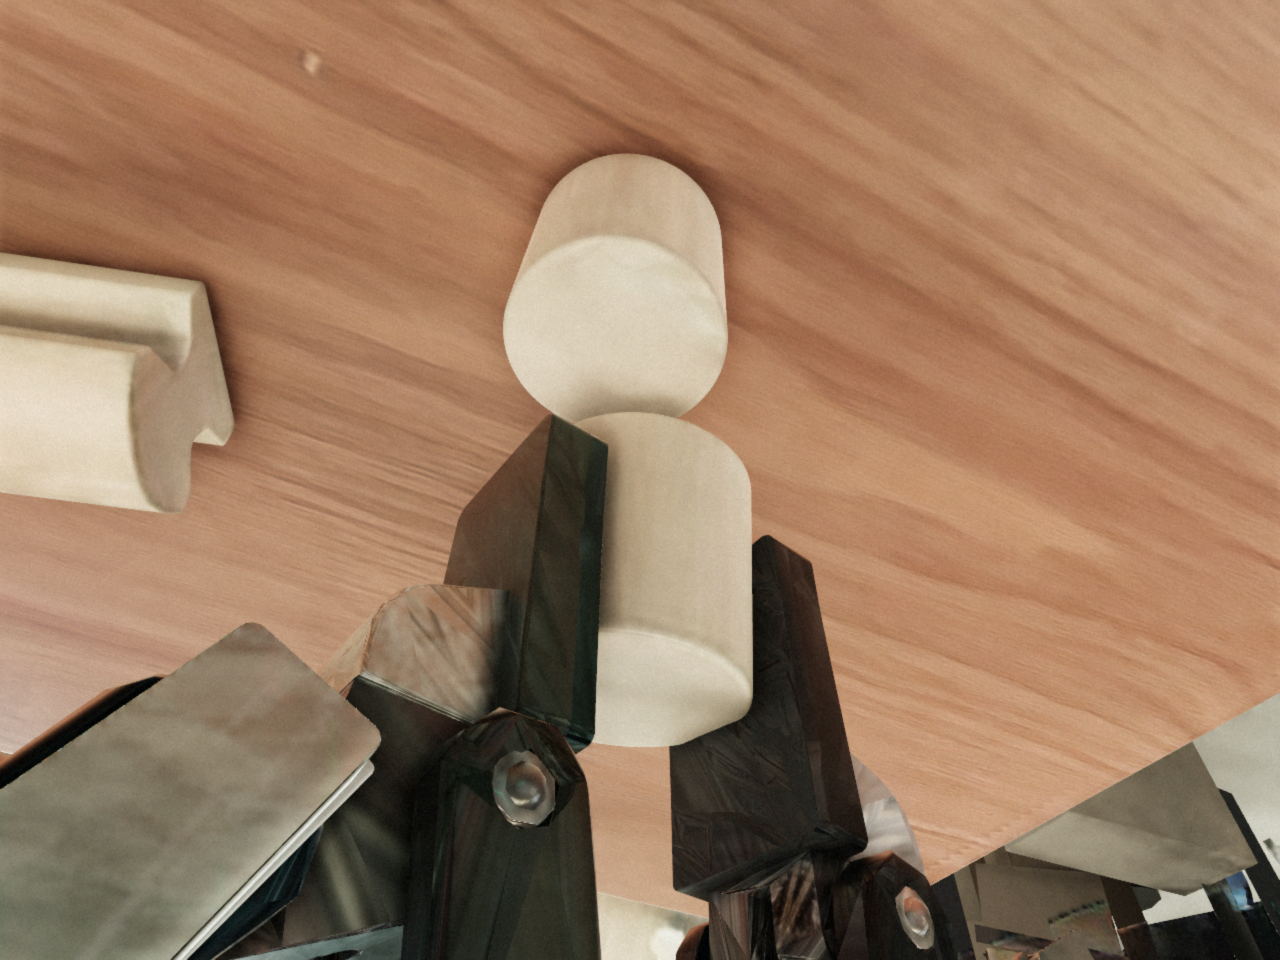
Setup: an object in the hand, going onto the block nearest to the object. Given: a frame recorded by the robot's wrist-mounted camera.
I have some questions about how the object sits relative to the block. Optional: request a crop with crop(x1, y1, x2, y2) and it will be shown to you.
crop(300, 20, 980, 700)
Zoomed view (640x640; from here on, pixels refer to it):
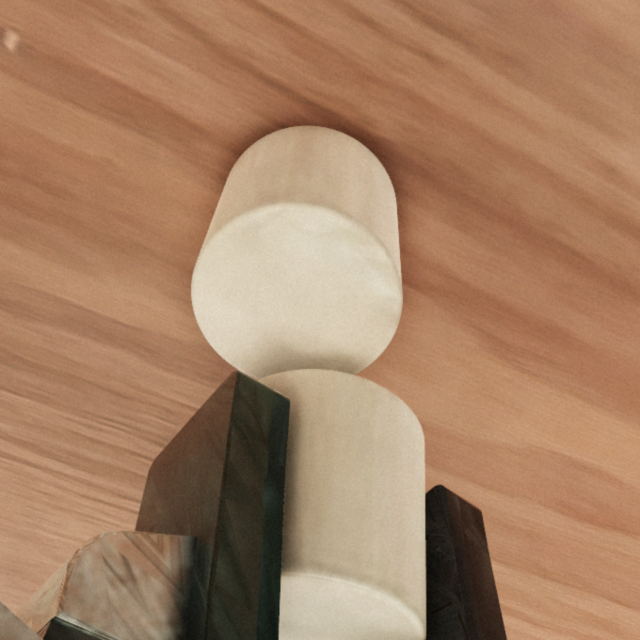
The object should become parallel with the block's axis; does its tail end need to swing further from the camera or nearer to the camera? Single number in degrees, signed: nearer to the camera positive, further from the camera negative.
+8
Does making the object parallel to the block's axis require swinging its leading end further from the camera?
Yes
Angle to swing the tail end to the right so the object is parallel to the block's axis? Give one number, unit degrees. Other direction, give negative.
+2
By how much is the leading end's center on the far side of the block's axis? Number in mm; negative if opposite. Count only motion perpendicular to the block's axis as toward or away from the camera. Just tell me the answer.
+16
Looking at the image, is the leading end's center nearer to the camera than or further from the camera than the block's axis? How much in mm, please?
Further, 16 mm
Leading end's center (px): (321, 439)
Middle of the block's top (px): (296, 306)
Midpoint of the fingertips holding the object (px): (319, 481)
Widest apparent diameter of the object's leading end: 204 px
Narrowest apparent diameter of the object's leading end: 131 px
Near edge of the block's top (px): (302, 204)
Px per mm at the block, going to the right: 7.4
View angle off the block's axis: 31°
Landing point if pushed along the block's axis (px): (323, 402)
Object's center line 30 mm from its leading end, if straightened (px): (311, 617)
